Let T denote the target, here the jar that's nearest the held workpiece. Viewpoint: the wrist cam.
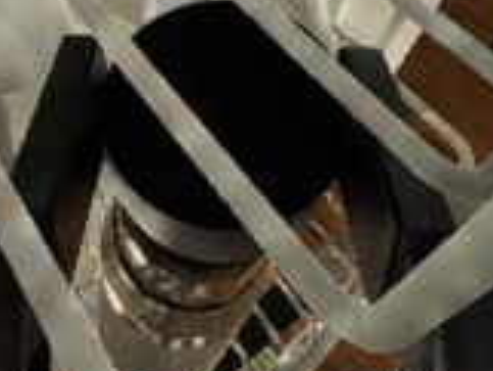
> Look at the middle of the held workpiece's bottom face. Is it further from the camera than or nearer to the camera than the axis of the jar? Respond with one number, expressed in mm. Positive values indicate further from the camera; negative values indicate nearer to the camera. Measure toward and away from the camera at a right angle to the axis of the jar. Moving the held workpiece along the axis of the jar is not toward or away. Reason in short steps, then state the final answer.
Bottom at (219, 140), jar at (200, 191)
Gap along the axis ≈ 26.5 mm
Pushed straight on, it lands at (202, 199)
Its miss has a component of 7.1 px nearer to the camera
Scale that way ≈ 4.14 px/mm
Offset = 7.1 / 4.14 = 1.7 mm
Answer: -1.7
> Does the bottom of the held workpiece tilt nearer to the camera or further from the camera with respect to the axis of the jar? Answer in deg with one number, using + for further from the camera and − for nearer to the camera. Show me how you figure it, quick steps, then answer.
Bottom at (219, 140)
10 mm back along its center line: (221, 117)
If it were straight, that would be at (227, 113)
The difference has a component of 5.6 px nearer to the camera
At about 4.55 px/mm, that's 5.6 / 4.55 = 1.2 mm
Its tail end leans asin(1.2 / 10) = 7° that way, so its bottom points further from the camera
Answer: 7
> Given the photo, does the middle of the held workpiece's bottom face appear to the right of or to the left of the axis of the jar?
right
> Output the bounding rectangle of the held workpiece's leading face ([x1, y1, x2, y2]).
[109, 48, 331, 262]
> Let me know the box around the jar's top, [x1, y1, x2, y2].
[119, 119, 280, 281]
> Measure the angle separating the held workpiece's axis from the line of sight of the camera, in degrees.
25
